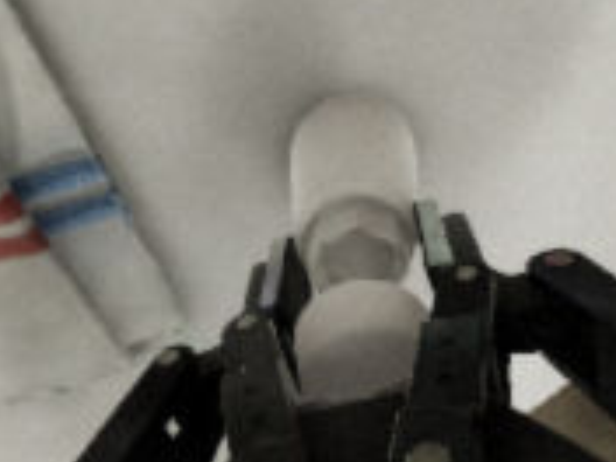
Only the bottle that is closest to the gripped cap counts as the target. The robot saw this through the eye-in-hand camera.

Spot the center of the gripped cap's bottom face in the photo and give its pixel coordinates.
(364, 339)

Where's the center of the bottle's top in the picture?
(359, 270)

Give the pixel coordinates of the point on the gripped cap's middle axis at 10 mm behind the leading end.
(366, 369)

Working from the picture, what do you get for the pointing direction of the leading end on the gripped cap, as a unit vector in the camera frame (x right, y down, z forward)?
[0.00, -0.55, 0.83]

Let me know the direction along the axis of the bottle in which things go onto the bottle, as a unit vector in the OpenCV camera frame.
[-0.01, -0.60, 0.80]

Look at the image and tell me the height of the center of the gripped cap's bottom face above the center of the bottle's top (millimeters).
29.3 mm

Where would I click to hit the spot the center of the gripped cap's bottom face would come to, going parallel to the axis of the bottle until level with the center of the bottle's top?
(358, 264)

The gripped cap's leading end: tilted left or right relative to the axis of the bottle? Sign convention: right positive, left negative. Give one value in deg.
0

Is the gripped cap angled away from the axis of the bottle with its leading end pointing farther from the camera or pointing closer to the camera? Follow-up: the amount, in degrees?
Farther, 3°

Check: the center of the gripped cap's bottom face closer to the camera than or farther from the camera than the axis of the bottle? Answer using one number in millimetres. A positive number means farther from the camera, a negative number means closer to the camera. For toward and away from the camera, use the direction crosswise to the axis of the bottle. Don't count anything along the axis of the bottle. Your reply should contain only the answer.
-2.0

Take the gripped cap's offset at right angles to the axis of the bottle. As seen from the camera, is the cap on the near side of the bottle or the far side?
near
